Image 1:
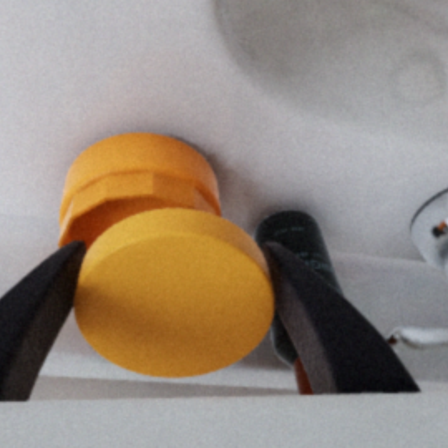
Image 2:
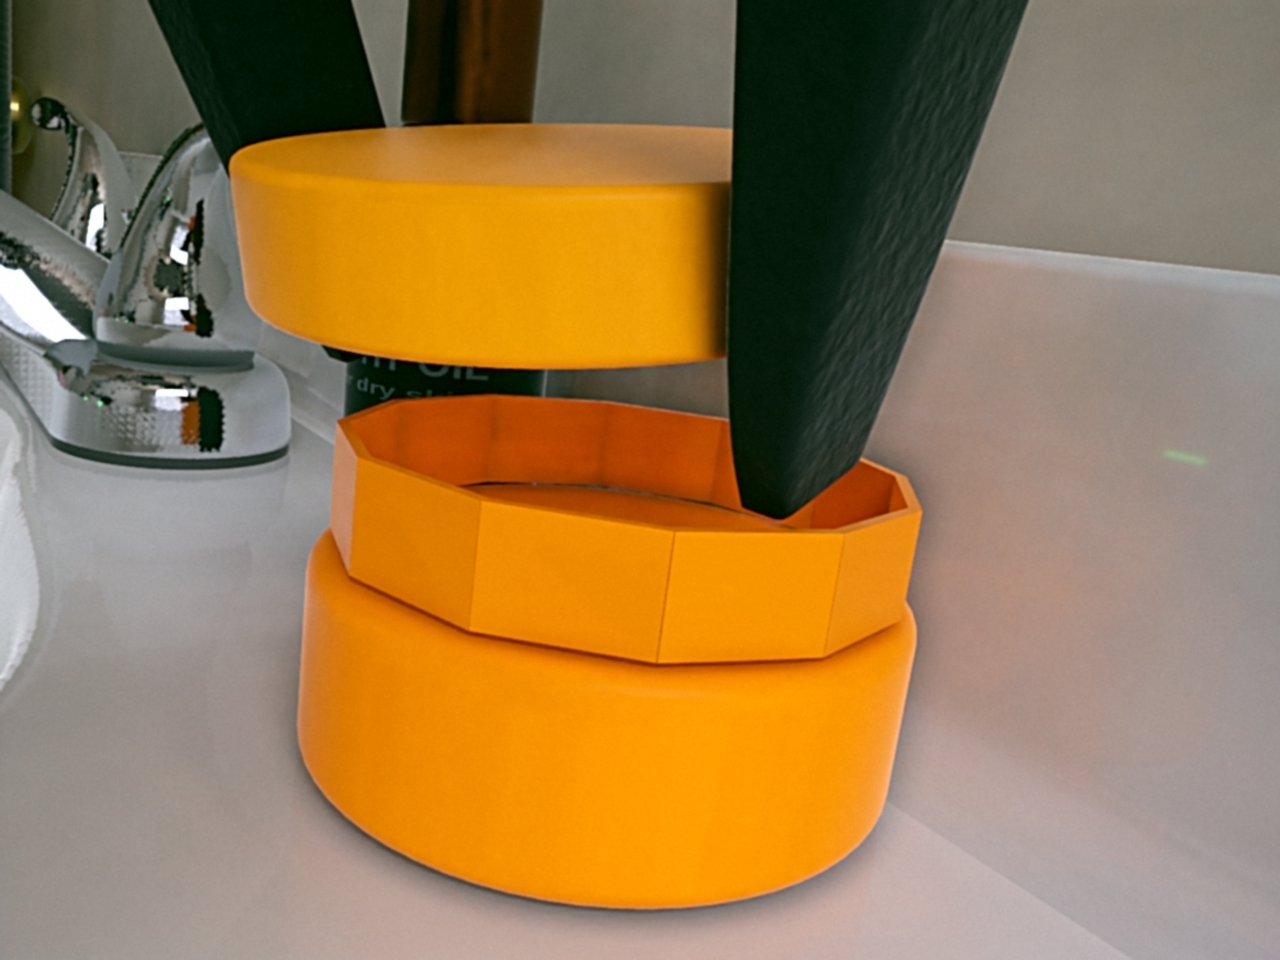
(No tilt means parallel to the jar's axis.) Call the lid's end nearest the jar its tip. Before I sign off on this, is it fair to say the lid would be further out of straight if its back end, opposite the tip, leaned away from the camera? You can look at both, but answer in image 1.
No

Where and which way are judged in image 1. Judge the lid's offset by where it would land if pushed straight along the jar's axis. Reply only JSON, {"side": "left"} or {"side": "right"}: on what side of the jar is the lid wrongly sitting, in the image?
{"side": "right"}

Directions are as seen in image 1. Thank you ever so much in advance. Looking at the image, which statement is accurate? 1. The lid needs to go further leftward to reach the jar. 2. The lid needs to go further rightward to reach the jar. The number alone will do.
1

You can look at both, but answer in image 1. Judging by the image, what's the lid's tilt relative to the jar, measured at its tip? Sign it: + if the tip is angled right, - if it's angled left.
2°

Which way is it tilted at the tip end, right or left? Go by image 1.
right

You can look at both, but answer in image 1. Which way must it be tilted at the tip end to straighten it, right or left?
left
